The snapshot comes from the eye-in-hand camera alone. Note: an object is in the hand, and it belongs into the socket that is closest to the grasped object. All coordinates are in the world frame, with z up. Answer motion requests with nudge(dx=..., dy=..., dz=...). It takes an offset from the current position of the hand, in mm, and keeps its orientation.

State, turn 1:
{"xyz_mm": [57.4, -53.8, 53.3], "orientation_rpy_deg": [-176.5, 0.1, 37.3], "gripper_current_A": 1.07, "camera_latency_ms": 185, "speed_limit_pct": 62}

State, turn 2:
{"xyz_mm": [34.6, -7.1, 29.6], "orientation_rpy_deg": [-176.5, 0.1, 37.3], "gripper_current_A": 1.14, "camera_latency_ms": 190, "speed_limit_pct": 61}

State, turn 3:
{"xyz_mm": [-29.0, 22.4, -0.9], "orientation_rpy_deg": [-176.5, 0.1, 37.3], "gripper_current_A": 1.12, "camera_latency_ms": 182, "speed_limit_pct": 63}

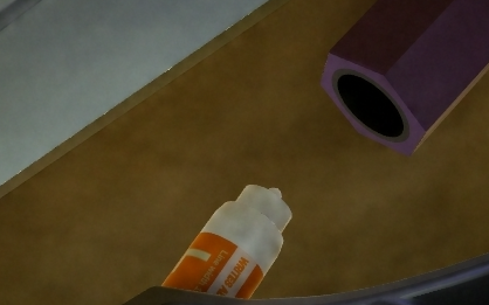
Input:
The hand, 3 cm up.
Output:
nudge(dx=0.0, dy=0.0, dz=30.0)
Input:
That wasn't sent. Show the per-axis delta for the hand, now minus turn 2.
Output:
[-63.6, 29.5, -30.5]
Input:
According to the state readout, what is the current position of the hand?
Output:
[-29.0, 22.4, -0.9]
